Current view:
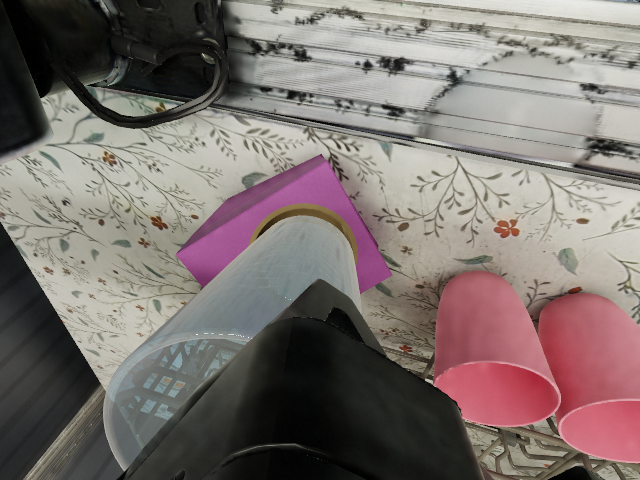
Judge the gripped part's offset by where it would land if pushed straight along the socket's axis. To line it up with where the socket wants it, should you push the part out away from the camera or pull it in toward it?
Push out

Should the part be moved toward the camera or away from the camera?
away from the camera

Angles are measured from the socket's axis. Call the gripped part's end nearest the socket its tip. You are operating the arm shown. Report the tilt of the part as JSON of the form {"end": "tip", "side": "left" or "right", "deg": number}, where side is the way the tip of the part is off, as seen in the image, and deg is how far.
{"end": "tip", "side": "right", "deg": 13}

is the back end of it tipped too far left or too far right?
left
